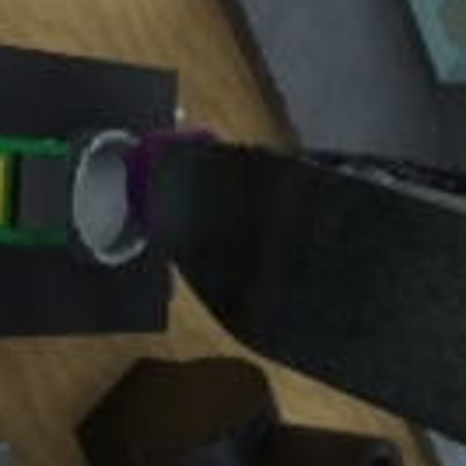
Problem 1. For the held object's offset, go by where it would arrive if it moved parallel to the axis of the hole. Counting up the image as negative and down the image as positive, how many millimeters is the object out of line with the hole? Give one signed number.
-2.5 mm
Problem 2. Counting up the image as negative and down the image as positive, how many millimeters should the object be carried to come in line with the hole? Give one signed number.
+2.5 mm
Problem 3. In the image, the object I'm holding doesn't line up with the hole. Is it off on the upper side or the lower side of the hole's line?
upper
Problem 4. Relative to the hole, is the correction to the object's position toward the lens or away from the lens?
Toward the lens
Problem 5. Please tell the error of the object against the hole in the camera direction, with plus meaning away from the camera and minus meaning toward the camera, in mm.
+2.2 mm
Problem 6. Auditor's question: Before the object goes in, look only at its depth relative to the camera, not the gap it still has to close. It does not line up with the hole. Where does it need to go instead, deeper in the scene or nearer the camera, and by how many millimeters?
Nearer the camera, 2.2 mm
